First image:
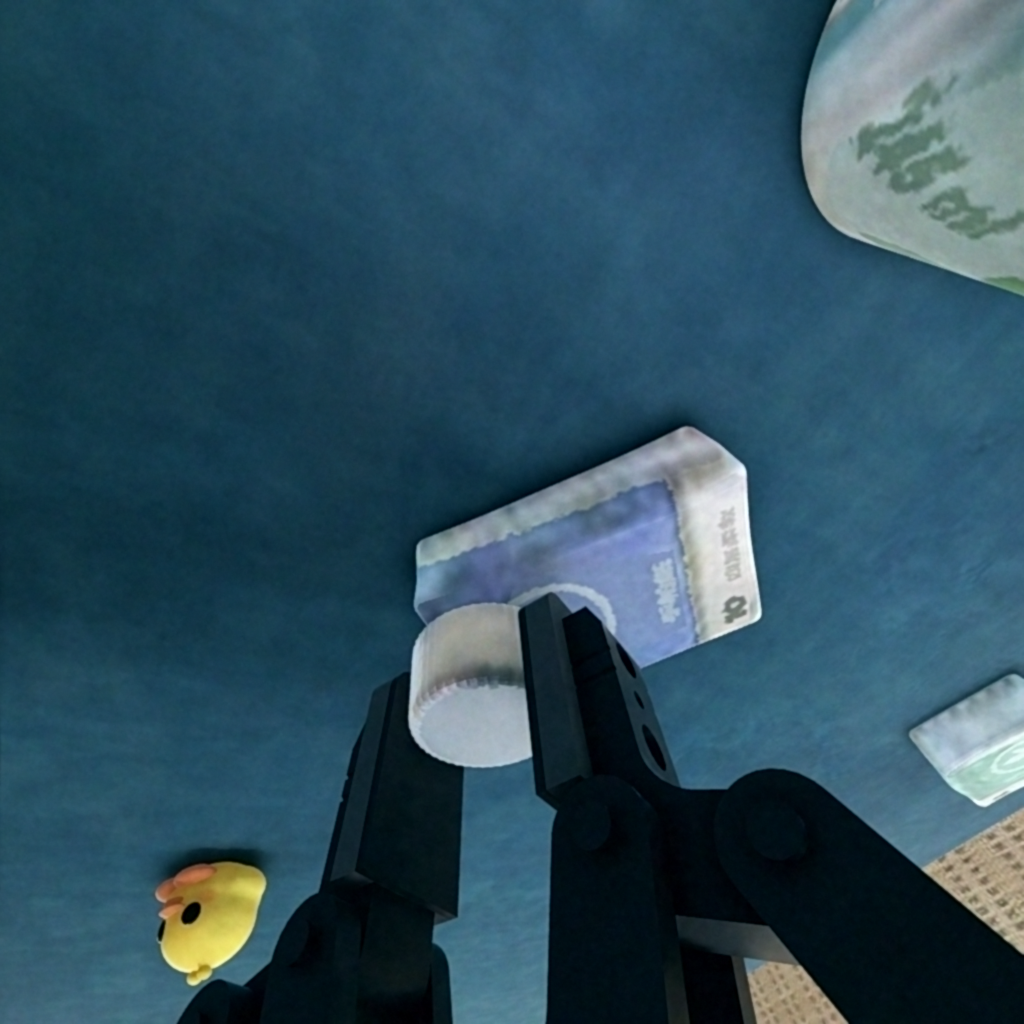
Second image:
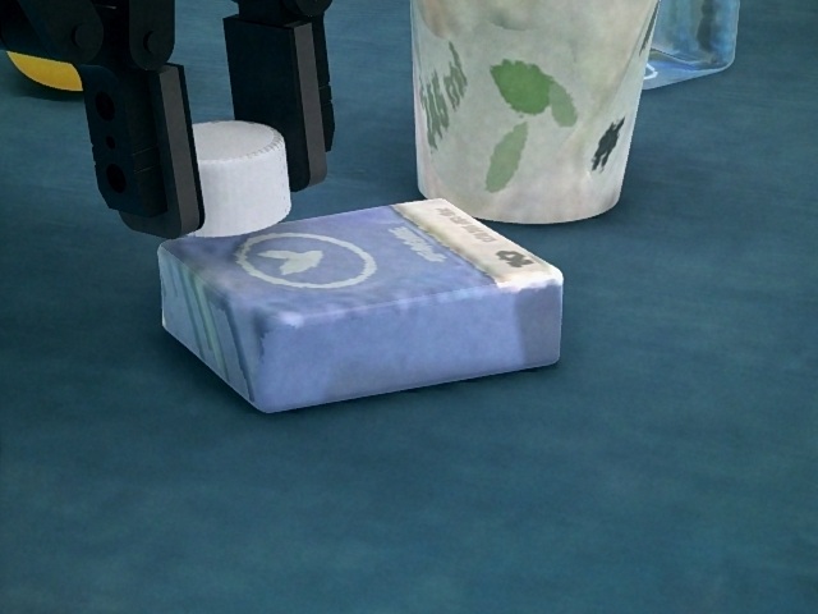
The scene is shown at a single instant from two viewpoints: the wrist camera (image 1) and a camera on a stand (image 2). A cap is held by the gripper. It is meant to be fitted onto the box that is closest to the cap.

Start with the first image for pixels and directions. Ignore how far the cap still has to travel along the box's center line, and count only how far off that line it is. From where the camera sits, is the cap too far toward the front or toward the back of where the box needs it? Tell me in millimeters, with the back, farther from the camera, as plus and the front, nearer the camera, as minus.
-11.8 mm
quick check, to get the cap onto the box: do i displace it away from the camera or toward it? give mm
away from the camera, 11.8 mm
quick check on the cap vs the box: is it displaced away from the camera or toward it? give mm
toward the camera, 11.8 mm
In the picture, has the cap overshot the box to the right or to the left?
It has overshot to the left.
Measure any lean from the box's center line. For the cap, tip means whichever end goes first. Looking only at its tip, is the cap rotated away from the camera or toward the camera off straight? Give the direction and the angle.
Away from the camera, 2°
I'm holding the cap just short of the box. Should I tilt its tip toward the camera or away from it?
Toward the camera.
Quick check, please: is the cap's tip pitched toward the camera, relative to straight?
No
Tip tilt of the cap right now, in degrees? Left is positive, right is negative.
-6°
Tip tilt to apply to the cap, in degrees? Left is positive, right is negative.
+6°
